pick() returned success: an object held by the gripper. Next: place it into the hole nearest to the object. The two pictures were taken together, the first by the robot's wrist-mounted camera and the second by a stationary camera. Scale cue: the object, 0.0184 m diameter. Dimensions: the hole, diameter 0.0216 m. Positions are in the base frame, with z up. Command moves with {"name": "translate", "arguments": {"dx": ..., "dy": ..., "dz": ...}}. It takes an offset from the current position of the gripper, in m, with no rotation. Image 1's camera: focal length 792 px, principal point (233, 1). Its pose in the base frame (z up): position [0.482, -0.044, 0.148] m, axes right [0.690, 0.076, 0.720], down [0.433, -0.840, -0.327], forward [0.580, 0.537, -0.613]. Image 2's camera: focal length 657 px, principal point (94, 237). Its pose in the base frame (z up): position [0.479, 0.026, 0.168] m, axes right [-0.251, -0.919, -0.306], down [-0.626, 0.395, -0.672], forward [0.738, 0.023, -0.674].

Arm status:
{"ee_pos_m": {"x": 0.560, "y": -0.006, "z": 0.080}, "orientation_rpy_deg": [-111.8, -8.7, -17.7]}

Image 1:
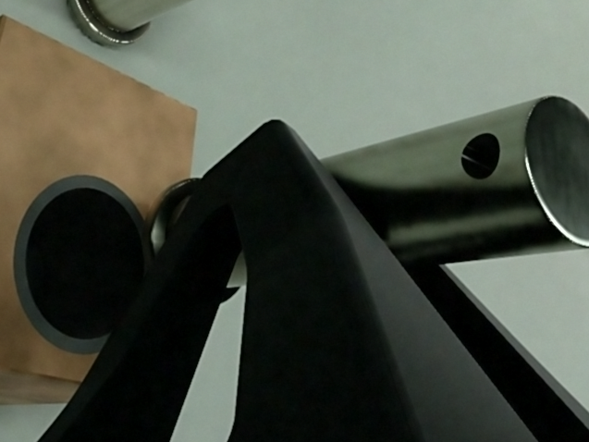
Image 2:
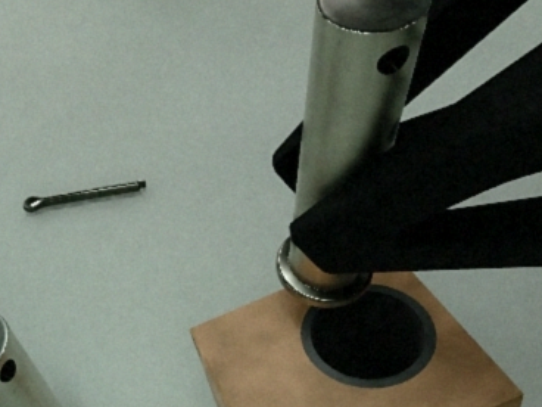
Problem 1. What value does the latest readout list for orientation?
[-111.8, -8.7, -17.7]
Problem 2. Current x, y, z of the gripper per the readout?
{"x": 0.560, "y": -0.006, "z": 0.080}
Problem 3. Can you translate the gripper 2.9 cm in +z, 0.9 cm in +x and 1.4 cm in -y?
{"name": "translate", "arguments": {"dx": 0.009, "dy": -0.014, "dz": 0.029}}
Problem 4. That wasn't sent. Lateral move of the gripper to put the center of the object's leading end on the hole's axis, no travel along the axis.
{"name": "translate", "arguments": {"dx": -0.009, "dy": -0.003, "dz": 0.000}}
